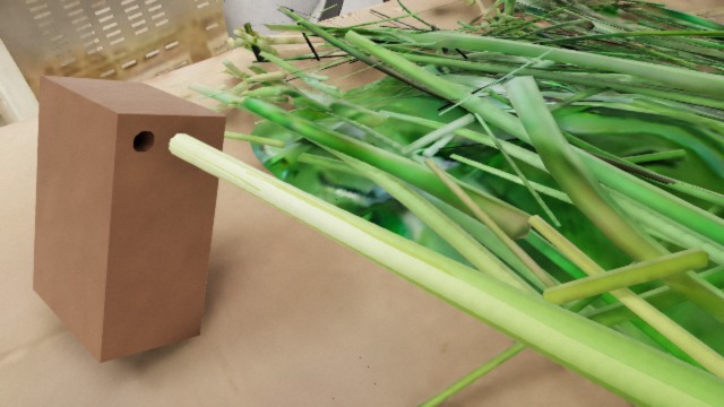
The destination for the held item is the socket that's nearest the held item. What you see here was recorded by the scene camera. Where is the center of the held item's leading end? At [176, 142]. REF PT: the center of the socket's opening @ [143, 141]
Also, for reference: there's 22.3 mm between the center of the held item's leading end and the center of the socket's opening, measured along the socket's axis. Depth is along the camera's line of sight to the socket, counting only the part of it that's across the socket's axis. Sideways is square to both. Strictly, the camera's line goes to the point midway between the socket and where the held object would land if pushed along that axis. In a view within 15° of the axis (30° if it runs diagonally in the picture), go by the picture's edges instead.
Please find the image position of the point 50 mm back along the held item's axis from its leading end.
[339, 224]

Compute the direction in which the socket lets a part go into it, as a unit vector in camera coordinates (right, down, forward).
[-0.71, -0.32, 0.62]

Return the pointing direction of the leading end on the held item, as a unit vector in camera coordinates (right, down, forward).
[-0.70, -0.32, 0.64]

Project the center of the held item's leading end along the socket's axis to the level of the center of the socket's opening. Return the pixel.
[126, 117]

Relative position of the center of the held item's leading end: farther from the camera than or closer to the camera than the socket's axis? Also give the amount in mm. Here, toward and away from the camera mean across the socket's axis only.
closer, 6.7 mm

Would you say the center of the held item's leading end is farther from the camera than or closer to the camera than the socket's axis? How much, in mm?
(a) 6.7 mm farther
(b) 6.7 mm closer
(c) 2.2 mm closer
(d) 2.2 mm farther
b

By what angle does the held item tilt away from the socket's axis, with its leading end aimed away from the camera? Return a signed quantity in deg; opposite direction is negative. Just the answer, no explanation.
1

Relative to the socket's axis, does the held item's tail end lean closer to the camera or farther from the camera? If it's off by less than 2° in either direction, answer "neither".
neither
